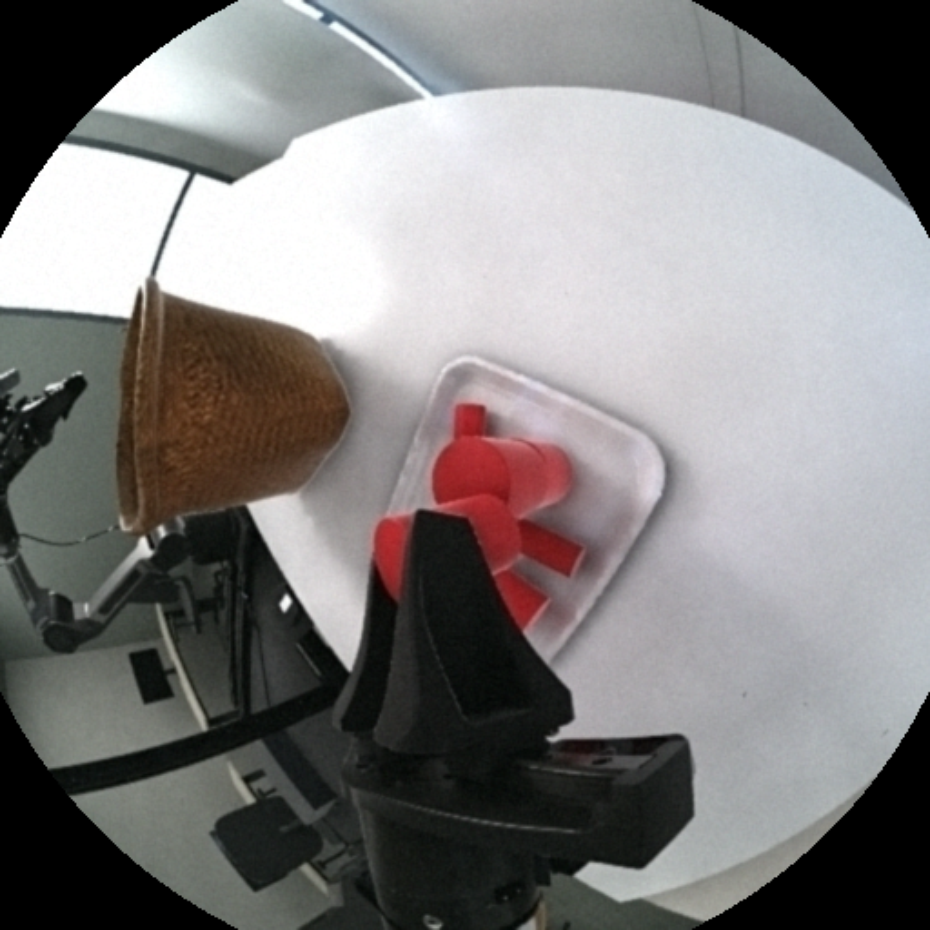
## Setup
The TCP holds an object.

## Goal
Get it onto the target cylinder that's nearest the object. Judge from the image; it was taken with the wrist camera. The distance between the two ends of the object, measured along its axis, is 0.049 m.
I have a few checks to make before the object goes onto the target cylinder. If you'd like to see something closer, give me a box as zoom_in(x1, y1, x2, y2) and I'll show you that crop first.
zoom_in(340, 410, 640, 710)
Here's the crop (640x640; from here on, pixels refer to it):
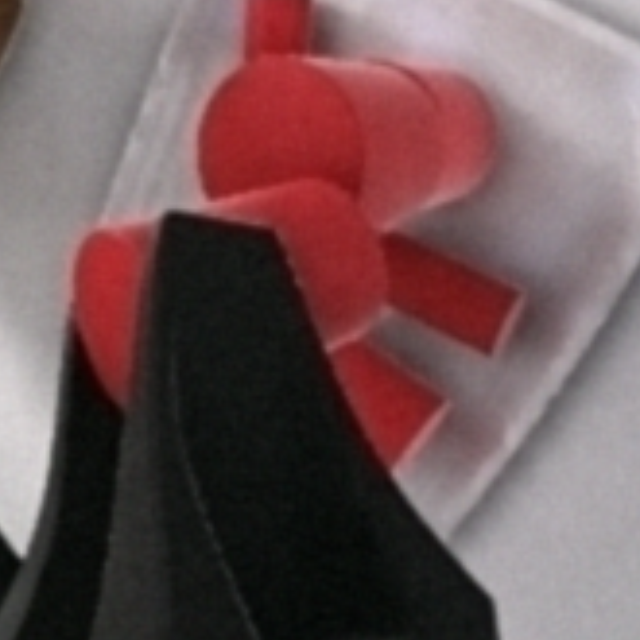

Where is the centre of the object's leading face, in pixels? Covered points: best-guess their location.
[322, 261]

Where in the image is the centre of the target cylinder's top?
[273, 156]

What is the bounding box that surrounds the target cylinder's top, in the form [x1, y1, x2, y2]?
[195, 55, 362, 255]

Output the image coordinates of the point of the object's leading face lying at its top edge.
[302, 179]

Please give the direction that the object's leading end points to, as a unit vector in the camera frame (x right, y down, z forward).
[0.74, -0.12, 0.67]

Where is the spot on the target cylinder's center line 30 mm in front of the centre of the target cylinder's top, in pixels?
[186, 164]

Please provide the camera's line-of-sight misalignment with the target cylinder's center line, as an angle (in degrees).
34°

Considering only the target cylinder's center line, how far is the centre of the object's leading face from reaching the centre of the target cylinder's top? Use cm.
0.54 cm

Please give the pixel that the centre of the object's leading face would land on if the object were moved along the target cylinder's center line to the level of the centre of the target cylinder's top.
[335, 256]

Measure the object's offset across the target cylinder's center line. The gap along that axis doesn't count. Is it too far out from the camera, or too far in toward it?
Too far in toward the camera, 10.1 mm.

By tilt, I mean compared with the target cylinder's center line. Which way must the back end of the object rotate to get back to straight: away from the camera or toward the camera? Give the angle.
Toward the camera, 15°

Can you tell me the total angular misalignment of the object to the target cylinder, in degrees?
15°
